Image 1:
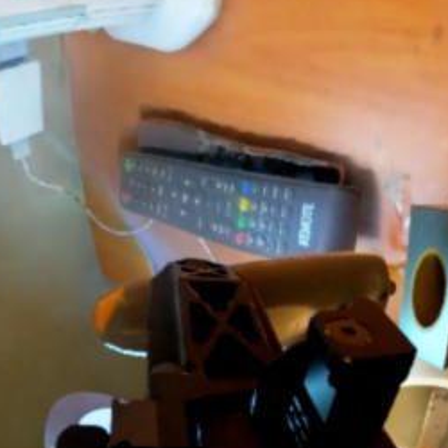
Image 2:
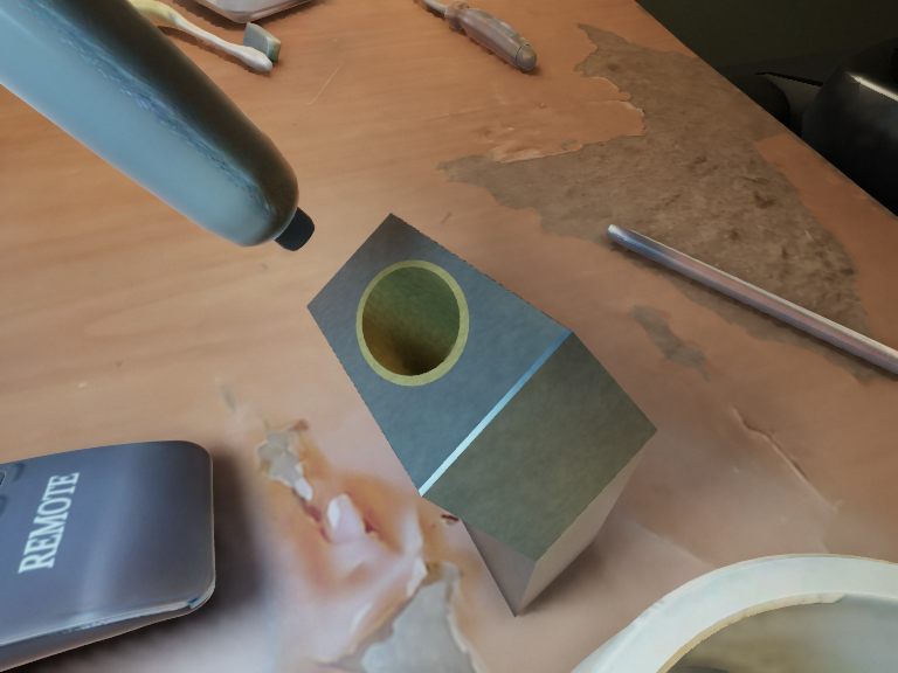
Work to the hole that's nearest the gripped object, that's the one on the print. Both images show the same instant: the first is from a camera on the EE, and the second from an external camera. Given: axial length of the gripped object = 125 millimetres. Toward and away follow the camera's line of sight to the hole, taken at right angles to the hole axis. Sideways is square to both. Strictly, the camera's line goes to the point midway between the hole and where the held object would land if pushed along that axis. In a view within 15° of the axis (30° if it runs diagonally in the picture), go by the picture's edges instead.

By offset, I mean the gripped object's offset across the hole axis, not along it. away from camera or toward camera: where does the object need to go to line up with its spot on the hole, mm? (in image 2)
toward camera, 6 mm
